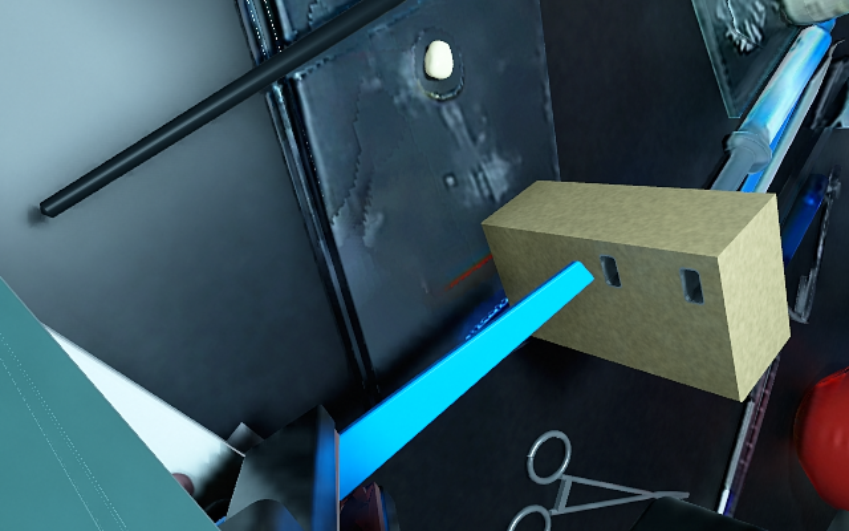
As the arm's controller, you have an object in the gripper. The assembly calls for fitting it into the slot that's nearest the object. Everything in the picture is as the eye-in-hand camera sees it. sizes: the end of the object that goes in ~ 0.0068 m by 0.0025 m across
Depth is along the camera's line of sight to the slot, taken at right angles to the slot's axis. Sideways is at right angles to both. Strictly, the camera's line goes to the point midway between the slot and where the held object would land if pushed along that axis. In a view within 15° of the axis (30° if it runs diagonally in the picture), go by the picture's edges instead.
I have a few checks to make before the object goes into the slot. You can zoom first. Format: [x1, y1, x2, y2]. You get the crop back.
[520, 180, 700, 360]
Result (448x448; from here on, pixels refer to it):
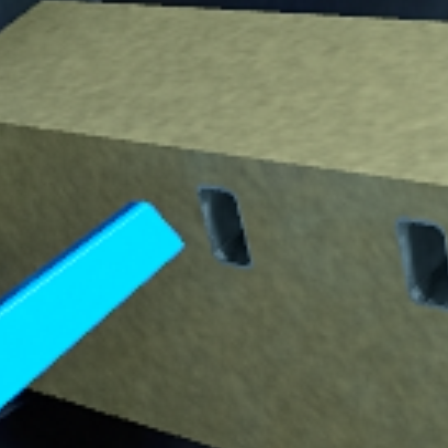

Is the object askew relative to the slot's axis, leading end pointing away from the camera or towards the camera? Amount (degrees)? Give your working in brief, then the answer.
If it were straight, the object would be seen about 51° from end-on
It's seen about 66° from end-on
Its tail end leans 66 - 51 = 15° away from the camera, so its leading end points towards the camera
=> Towards, 15 degrees

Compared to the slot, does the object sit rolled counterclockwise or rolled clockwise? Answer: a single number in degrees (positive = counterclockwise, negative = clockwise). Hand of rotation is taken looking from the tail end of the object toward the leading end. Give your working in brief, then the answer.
Across its leading end, its midline runs from (147, 192) to (179, 246)
Matched to the slot, that would run from (153, 193) to (173, 244)
So it's rolled about 16° counterclockwise
=> 16

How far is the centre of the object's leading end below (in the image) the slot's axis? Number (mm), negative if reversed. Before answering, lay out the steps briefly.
Leading end at (163, 219), slot at (224, 227)
Gap along the axis ≈ 6.4 mm
Pushed straight in, it lands at (203, 182)
Its miss has a component of 46.8 px up in the image
Scale that way ≈ 10.88 px/mm
Offset = 46.8 / 10.88 = 4.3 mm
=> -4.3
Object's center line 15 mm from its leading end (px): (41, 317)
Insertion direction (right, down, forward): [0.71, -0.53, 0.47]
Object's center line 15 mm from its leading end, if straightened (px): (63, 312)
